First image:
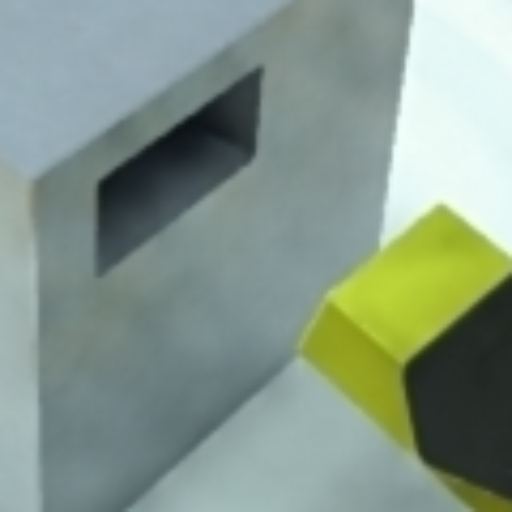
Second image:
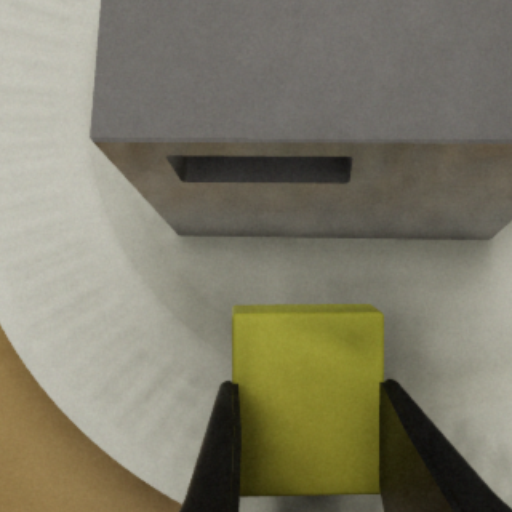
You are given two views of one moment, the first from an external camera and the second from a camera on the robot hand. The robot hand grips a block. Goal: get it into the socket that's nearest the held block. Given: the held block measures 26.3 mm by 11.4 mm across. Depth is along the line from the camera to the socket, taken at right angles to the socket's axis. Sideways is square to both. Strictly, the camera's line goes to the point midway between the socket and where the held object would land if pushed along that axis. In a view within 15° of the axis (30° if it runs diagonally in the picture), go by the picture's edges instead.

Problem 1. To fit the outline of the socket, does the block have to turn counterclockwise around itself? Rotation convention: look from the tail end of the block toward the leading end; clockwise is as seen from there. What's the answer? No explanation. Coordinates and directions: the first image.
yes

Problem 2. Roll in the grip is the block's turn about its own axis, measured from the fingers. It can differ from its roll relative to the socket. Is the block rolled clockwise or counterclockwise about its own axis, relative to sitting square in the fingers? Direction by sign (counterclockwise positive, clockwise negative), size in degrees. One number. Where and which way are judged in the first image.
0

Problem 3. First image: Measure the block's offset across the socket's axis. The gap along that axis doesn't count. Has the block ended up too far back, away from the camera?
Yes

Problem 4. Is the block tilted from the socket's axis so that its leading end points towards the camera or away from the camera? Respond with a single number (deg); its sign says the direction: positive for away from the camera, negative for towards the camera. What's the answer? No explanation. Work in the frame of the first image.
-11

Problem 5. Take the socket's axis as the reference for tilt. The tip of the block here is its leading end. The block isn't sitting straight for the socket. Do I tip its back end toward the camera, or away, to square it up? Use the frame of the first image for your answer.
Toward

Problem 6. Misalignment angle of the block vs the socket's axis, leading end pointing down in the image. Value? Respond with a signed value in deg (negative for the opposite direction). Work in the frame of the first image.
-9

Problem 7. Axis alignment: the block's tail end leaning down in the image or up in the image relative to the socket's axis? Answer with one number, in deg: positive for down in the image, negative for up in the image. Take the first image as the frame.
+9
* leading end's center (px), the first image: (369, 272)
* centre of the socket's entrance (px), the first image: (181, 169)
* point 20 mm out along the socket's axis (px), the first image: (309, 251)
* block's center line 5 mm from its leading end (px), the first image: (402, 300)
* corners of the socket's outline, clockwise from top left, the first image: (96, 181), (263, 62), (255, 158), (95, 281)
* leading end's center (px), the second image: (305, 308)
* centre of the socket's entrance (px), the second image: (261, 170)
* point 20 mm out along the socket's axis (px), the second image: (258, 282)
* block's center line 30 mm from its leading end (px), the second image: (305, 474)
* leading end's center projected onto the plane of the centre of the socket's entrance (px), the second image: (307, 180)
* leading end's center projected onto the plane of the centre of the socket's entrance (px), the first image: (219, 177)
